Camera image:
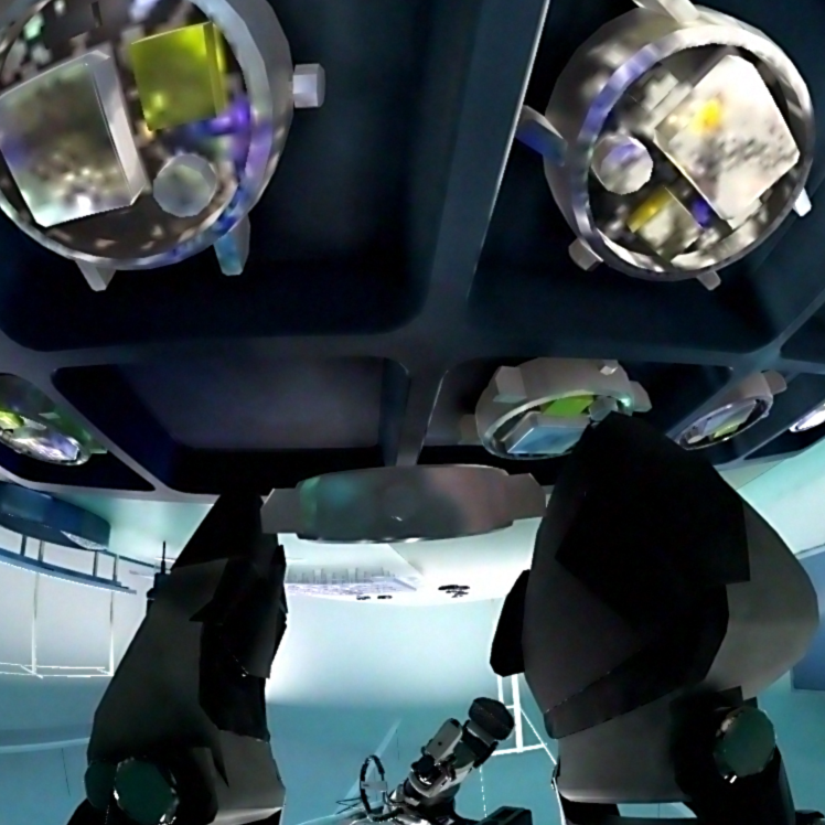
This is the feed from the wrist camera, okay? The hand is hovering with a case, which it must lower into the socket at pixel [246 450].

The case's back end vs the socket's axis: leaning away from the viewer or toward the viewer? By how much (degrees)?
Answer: Away, 13°
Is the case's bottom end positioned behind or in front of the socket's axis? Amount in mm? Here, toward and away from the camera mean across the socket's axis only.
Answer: In front, 13.5 mm
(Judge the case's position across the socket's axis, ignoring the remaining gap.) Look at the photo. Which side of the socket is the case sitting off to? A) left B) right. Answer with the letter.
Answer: B
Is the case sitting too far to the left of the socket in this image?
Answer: No
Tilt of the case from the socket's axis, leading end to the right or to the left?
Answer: Left
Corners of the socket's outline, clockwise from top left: [39, 370], [413, 357], [389, 494], [176, 492]
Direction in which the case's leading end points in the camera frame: [-0.06, -0.96, 0.27]
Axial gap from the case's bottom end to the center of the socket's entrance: 9.4 mm
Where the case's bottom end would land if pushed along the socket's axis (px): [398, 428]
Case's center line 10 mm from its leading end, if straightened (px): [405, 534]
